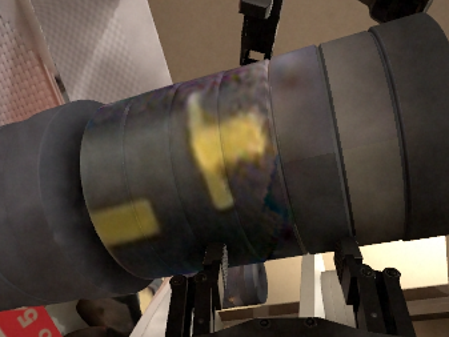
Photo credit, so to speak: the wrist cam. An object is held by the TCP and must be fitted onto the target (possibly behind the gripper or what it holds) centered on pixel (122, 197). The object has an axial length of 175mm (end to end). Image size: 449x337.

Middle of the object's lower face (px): (142, 192)
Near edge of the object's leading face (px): (83, 205)
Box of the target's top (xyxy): [40, 99, 171, 294]
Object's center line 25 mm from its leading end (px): (177, 184)
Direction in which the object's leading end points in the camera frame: [-0.96, 0.18, 0.23]
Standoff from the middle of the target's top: 15 mm
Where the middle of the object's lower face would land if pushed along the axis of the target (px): (123, 196)
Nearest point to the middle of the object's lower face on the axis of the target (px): (142, 192)
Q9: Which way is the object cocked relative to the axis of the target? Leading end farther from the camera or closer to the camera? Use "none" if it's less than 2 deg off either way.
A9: none
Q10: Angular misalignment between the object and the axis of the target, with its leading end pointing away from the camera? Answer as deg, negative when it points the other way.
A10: -1
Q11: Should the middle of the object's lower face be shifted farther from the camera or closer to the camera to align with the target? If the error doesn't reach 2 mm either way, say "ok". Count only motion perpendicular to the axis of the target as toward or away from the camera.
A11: ok
